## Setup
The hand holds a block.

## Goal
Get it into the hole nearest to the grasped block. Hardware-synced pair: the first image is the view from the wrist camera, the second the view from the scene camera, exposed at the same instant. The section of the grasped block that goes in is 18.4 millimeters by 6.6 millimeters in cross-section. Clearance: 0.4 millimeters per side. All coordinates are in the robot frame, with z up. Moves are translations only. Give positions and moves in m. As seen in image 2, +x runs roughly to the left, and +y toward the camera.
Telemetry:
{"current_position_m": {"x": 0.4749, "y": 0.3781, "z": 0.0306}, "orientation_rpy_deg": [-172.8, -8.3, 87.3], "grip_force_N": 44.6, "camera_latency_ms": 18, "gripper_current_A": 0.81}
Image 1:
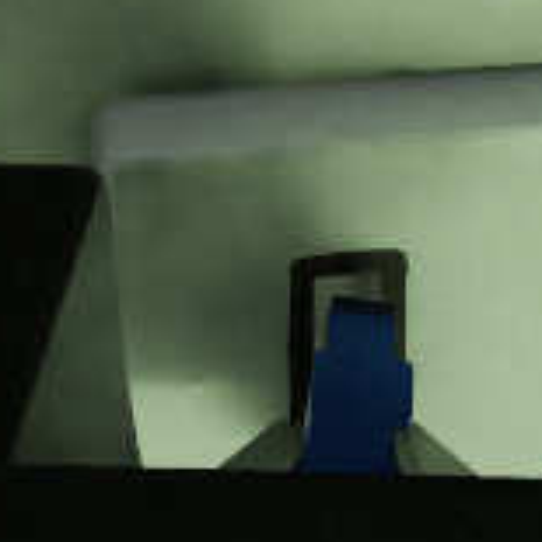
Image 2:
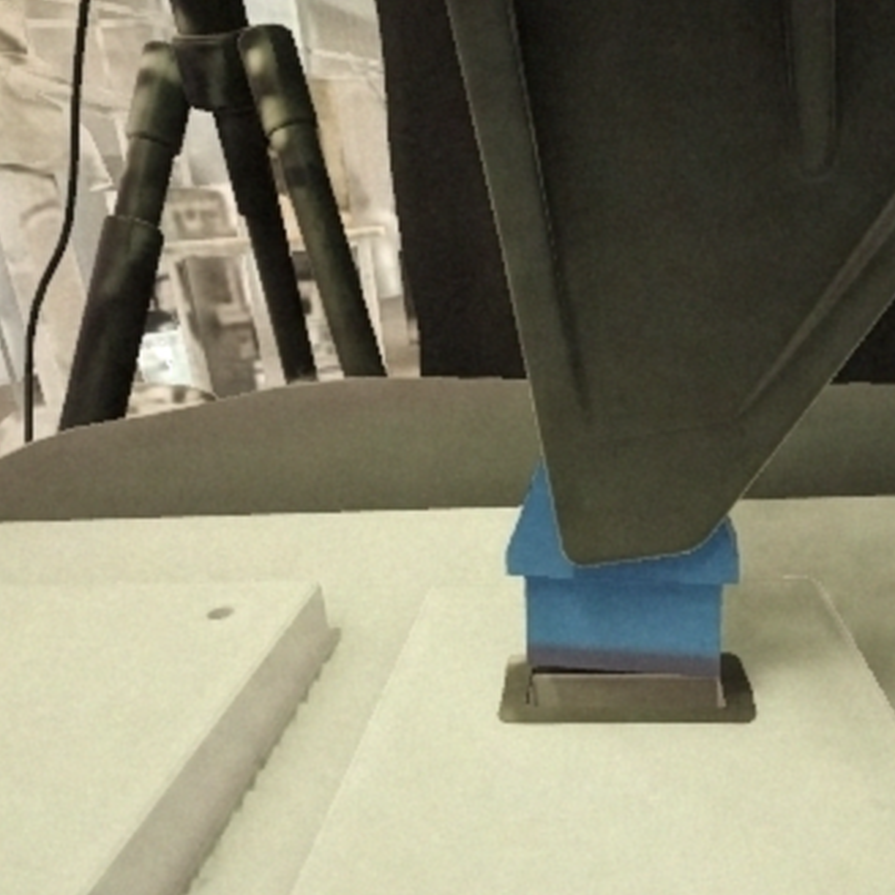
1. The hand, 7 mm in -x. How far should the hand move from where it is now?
{"x": -0.0070, "y": 0.0000, "z": 0.0000}
